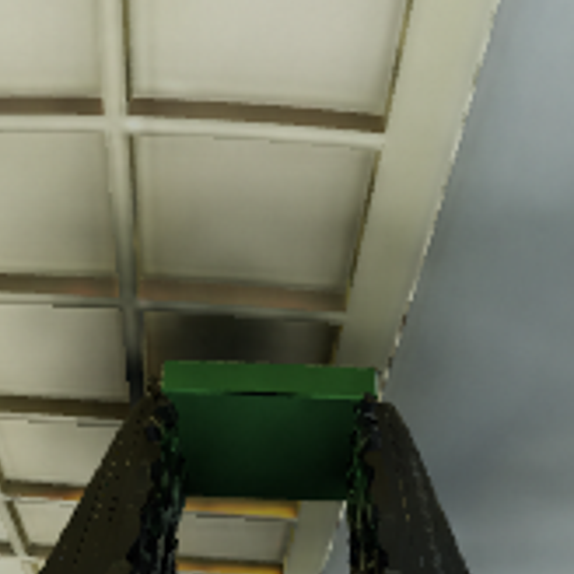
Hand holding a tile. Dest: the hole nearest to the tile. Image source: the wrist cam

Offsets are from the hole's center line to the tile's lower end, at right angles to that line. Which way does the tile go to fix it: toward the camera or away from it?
Away from the camera, 5 mm.
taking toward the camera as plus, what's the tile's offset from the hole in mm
+5 mm
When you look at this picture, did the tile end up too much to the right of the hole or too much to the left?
right
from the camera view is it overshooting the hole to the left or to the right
to the right
